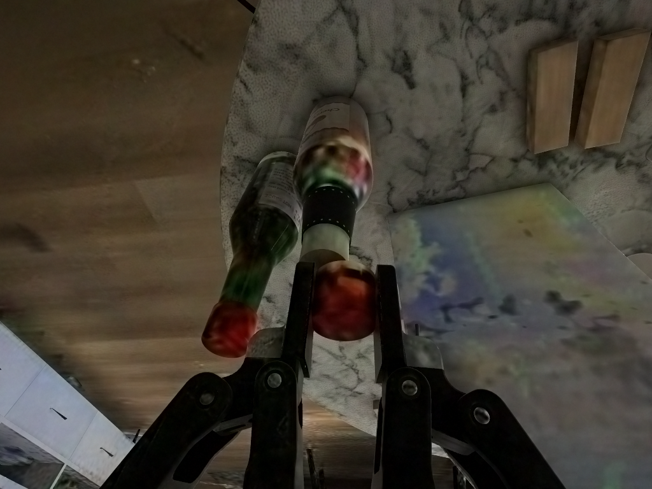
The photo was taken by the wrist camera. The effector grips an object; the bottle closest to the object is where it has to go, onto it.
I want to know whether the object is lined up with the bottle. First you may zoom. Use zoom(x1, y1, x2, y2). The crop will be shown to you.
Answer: zoom(260, 200, 440, 380)
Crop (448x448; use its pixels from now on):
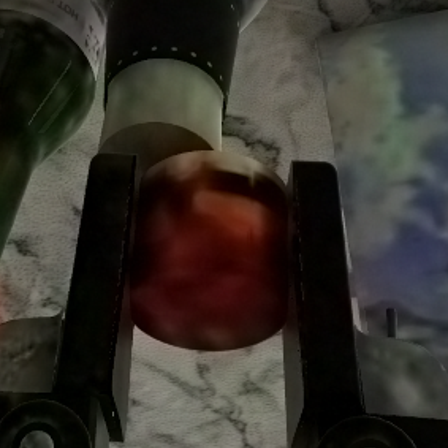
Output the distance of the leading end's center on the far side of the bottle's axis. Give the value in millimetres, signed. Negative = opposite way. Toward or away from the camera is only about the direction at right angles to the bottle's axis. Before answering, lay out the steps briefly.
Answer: Leading end at [211, 202], bottle at [157, 170]
Gap along the axis ≈ 7.9 mm
Pushed straight on, it lands at [212, 169]
Its miss has a component of 5.5 px nearer to the camera
Scale that way ≈ 4.39 px/mm
Offset = 5.5 / 4.39 = 1.3 mm
Final answer: -1.3
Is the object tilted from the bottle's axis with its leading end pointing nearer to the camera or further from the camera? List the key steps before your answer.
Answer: Leading end at [211, 202]
10 mm back along its center line: [209, 253]
If it were straight, that would be at [210, 249]
The difference has a component of 4.8 px further from the camera
At about 4.49 px/mm, that's 4.8 / 4.49 = 1.1 mm
Its rear end leans asin(1.1 / 10) = 6° that way, so its leading end points nearer to the camera
Final answer: nearer
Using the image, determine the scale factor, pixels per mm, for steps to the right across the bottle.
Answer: 5.9
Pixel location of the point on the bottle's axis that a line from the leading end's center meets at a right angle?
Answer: [154, 203]
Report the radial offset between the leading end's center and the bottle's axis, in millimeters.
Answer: 9.3 mm
